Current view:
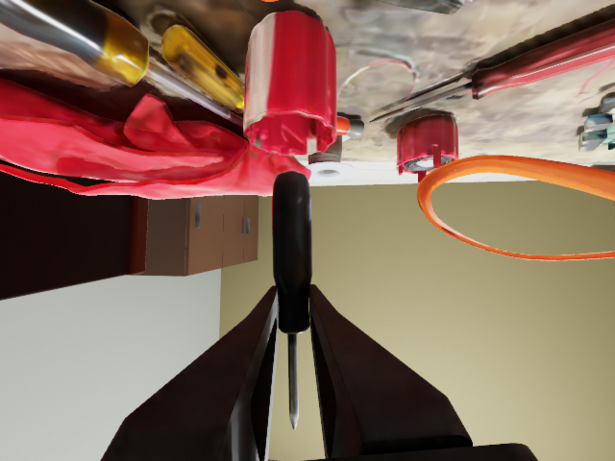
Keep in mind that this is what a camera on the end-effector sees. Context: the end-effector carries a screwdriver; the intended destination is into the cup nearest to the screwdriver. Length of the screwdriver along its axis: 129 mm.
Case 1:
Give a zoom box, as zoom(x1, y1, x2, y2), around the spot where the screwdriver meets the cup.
zoom(220, 50, 460, 290)
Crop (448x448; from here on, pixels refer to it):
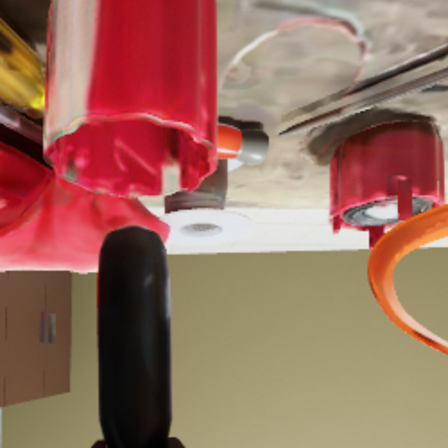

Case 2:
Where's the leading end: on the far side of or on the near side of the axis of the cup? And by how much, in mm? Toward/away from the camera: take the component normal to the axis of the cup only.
2.3 mm to the near side

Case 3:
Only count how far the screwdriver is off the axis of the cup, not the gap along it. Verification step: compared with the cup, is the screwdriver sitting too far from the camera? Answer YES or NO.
NO

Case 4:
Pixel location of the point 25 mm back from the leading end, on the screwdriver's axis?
(134, 316)

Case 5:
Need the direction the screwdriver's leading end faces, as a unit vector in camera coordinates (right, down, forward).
[-0.03, -1.00, 0.07]

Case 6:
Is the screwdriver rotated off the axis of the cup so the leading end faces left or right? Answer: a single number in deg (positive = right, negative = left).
-2

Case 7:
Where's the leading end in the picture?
(132, 229)

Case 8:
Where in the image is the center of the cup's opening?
(132, 164)

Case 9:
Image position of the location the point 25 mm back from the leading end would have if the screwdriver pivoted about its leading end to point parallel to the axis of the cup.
(132, 316)

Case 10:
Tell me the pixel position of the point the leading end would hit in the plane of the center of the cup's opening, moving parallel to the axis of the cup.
(133, 161)

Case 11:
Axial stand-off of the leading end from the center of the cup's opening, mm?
20.3 mm
